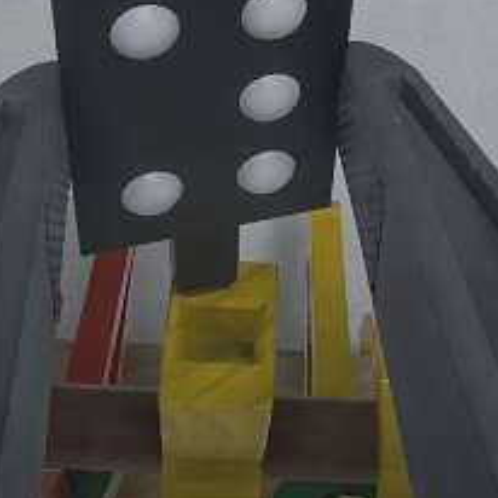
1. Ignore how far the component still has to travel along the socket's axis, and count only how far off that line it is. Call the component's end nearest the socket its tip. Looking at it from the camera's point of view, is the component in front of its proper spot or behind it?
behind
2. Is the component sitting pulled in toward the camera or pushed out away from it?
Pushed out away from the camera, 5 mm.
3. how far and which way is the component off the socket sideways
2 mm left
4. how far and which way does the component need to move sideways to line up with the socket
2 mm right
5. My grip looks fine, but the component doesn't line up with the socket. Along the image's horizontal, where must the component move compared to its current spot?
To the right of it.
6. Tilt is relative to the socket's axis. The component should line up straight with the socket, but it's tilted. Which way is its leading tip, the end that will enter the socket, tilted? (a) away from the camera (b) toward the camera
b
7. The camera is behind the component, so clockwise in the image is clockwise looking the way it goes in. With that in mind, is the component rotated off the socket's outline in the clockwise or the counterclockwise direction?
It's rotated off in the counterclockwise direction.
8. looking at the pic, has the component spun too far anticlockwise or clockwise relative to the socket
anticlockwise
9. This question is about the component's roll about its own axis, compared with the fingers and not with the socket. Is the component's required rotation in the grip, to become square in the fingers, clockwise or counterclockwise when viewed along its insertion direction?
Clockwise
